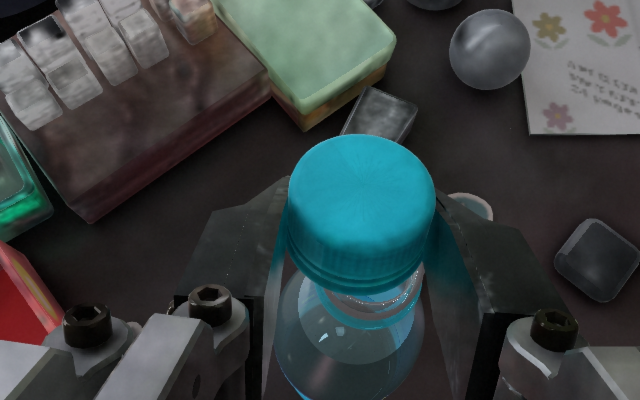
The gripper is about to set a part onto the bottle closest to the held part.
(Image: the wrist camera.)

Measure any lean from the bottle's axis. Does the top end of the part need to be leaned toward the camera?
Yes

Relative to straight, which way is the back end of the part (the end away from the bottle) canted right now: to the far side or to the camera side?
Far side

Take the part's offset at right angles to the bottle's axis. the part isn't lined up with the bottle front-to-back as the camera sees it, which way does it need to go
forward, toward the camera

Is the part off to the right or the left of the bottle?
It's off to the left.

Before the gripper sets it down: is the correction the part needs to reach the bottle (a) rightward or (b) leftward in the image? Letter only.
a

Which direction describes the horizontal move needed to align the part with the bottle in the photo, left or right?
Right
